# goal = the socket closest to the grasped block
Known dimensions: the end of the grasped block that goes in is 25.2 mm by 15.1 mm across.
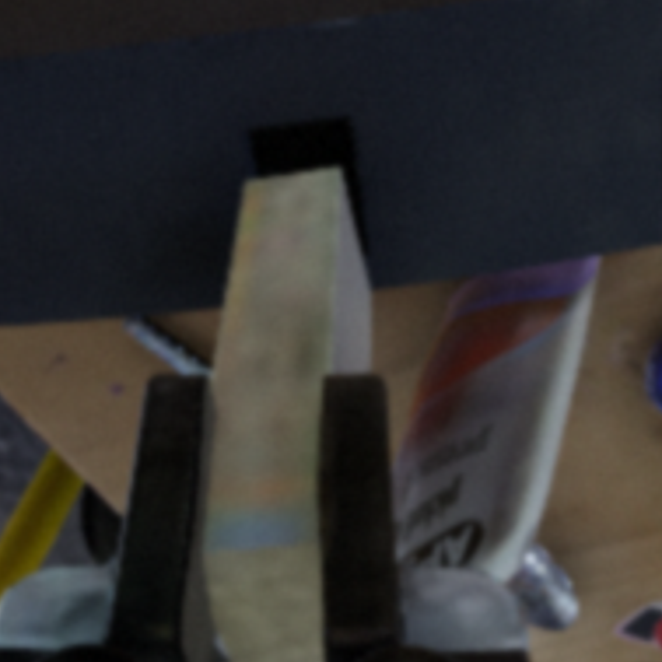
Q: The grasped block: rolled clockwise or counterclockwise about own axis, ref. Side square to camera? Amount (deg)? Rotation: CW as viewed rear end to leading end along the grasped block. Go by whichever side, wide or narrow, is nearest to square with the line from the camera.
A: Counterclockwise, 17°
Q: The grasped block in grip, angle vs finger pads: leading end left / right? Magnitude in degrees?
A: Right, 2°
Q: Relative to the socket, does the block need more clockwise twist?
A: Yes.
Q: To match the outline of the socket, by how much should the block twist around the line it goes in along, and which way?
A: Clockwise, 5°.
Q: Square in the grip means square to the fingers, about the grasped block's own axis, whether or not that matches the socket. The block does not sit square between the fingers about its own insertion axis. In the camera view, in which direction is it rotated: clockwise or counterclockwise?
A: Counterclockwise
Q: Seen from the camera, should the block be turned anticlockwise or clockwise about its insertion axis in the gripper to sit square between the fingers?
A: Clockwise
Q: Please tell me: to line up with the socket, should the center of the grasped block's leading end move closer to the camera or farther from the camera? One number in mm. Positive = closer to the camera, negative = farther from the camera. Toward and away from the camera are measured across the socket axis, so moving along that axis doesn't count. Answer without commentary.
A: 0.1
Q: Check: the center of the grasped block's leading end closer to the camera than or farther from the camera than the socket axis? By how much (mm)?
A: Farther, 0.1 mm
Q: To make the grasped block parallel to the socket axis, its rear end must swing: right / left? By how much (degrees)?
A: Right, 5°
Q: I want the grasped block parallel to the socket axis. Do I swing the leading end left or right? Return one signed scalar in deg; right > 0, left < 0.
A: -5
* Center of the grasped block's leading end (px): [309, 238]
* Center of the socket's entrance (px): [306, 195]
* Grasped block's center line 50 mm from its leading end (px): [288, 462]
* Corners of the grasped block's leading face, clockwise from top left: [243, 179], [340, 164], [372, 294], [280, 307]
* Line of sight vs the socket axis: 33°
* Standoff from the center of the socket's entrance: 12.6 mm
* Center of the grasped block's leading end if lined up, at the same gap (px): [309, 238]
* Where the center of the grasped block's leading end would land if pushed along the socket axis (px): [306, 195]
